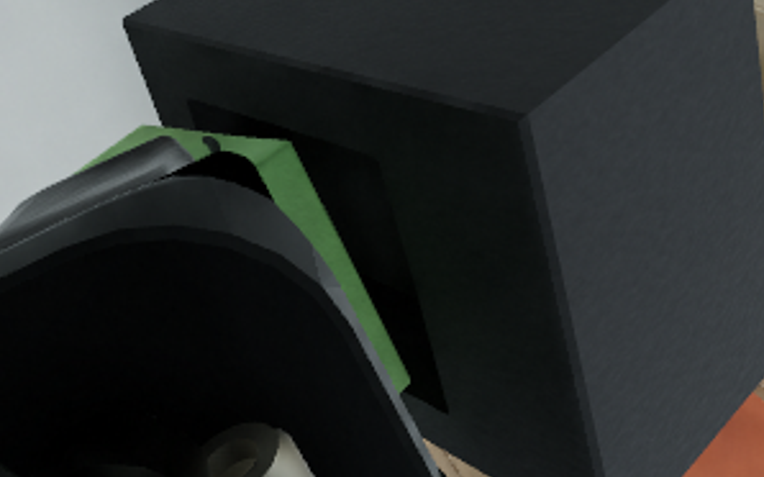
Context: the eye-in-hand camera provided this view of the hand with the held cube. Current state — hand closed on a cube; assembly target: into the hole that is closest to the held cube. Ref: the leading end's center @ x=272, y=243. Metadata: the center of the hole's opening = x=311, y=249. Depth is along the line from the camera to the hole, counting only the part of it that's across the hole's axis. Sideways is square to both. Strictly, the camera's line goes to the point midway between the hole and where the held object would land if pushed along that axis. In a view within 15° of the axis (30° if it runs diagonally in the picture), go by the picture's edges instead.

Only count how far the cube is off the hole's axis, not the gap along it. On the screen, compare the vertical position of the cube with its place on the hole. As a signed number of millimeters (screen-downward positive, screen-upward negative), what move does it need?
+3.6 mm
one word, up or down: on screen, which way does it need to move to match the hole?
down
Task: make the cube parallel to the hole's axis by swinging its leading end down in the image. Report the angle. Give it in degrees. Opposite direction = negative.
4
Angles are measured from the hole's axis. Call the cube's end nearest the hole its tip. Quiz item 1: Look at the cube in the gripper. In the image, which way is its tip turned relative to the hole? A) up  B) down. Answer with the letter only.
A
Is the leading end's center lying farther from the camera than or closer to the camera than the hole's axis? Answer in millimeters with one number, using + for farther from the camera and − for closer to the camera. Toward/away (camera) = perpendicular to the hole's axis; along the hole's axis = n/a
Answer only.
0.1
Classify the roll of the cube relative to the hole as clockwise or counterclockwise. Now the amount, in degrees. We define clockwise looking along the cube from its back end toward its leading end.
10° counterclockwise
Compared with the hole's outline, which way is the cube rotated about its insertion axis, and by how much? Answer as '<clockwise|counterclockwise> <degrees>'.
counterclockwise 10
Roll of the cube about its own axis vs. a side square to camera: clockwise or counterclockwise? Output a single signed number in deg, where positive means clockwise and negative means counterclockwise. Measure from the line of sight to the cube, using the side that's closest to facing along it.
29
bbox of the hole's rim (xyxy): [182, 95, 453, 419]
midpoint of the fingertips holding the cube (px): x=192, y=302
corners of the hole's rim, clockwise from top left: x=182, y=95, x=377, y=157, x=453, y=419, x=264, y=315
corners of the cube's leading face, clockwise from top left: x=142, y=121, x=292, y=136, x=419, y=382, x=256, y=322
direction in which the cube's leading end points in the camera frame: [0.70, -0.54, 0.46]
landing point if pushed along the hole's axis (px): x=293, y=227
